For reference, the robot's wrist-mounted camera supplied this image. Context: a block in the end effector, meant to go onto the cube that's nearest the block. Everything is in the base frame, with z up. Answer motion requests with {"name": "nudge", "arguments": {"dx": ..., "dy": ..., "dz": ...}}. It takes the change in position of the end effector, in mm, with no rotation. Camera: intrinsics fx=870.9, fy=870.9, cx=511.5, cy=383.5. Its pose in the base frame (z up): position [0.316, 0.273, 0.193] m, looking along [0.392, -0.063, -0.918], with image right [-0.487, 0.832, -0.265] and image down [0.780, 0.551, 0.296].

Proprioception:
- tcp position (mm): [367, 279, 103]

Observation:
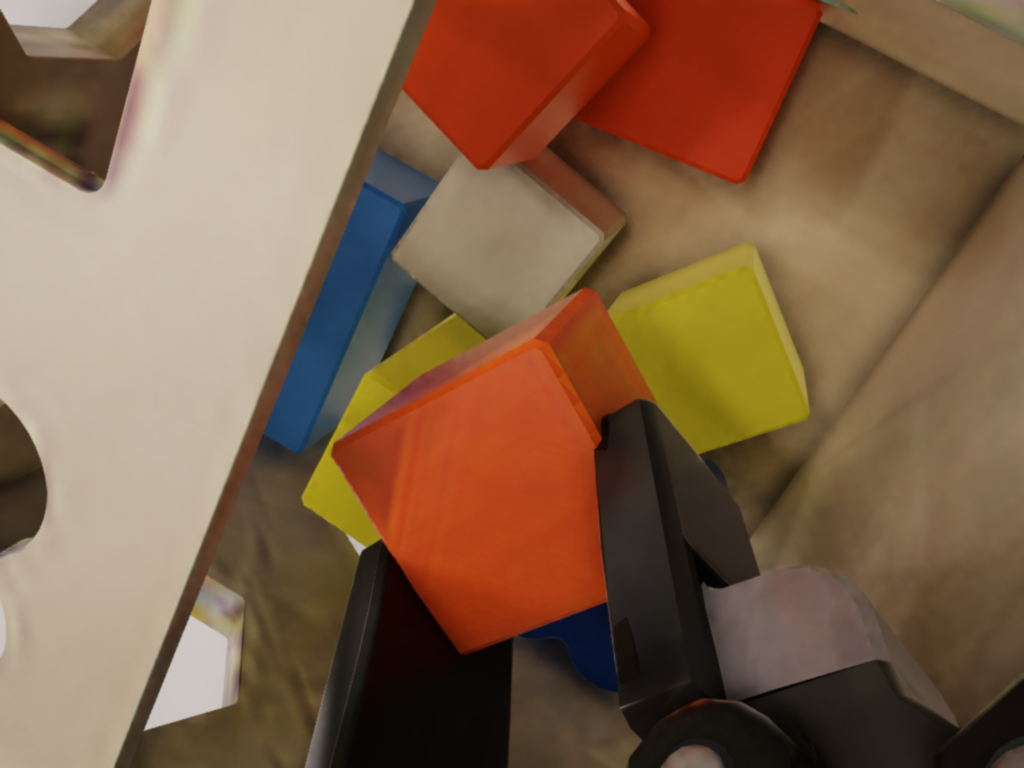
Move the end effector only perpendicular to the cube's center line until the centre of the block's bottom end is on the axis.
{"name": "nudge", "arguments": {"dx": -6, "dy": 16, "dz": 0}}
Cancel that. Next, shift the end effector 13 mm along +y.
{"name": "nudge", "arguments": {"dx": 0, "dy": 13, "dz": 0}}
